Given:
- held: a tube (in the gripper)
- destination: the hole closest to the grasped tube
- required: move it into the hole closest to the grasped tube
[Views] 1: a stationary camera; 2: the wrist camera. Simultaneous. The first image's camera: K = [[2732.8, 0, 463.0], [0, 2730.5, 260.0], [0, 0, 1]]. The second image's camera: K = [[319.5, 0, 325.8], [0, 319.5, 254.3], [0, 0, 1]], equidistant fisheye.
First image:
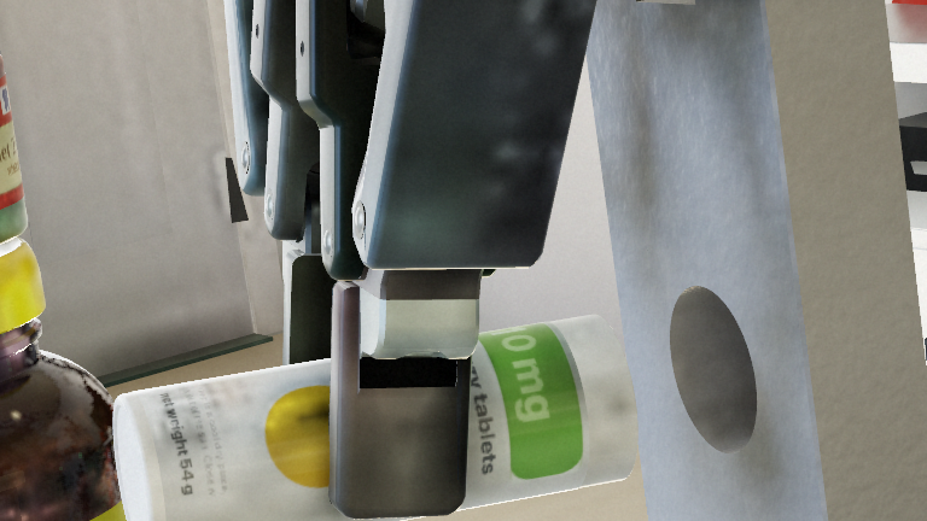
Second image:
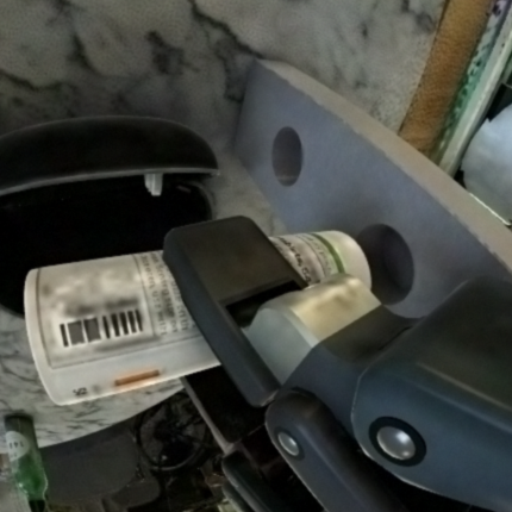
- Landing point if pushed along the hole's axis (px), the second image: (380, 263)
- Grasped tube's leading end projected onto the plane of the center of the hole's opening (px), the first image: (711, 371)
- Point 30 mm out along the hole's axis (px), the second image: (310, 285)
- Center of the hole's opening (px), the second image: (380, 265)
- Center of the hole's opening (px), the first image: (712, 370)
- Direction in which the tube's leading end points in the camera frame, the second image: [0.74, -0.12, 0.67]
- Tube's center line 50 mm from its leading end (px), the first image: (323, 447)
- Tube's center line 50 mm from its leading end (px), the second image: (177, 311)
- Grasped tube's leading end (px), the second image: (336, 276)
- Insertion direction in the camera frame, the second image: [0.80, -0.18, 0.58]
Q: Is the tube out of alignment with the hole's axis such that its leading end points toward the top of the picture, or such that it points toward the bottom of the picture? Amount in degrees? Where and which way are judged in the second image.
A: Down, 2°
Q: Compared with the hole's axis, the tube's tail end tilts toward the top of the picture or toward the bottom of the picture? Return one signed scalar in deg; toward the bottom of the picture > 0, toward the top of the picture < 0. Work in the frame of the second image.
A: -2
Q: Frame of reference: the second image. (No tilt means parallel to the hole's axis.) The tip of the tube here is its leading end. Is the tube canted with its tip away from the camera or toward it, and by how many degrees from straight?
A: Tip away from the camera, 7°
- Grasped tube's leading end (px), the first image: (607, 397)
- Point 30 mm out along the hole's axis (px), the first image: (557, 408)
